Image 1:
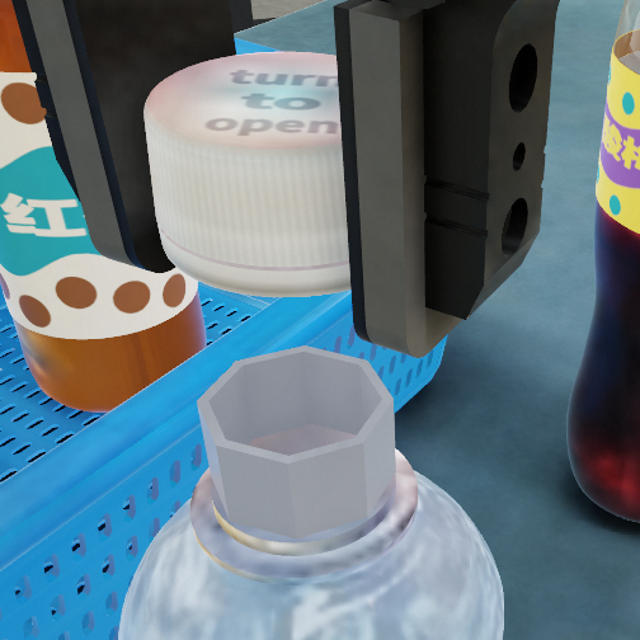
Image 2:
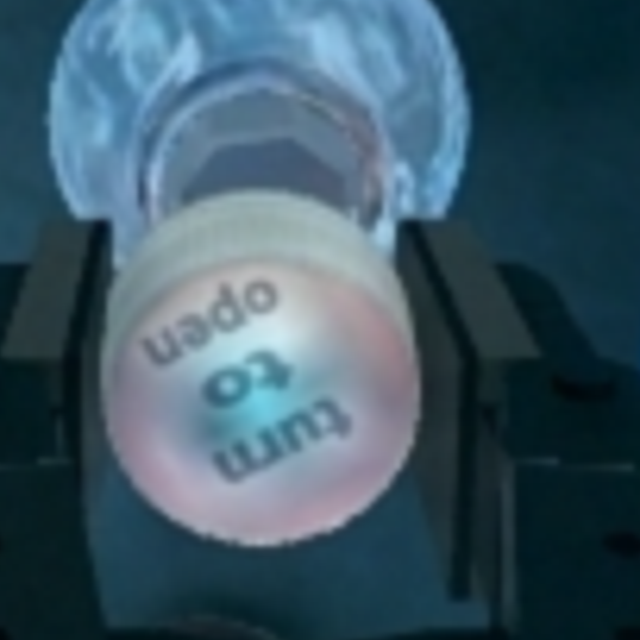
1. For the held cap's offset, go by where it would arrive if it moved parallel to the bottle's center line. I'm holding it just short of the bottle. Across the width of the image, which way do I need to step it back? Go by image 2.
To the right.
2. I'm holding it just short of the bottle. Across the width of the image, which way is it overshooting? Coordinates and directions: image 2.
To the left.
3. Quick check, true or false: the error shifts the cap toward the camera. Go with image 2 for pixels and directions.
False
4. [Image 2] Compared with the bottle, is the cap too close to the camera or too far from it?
Too far
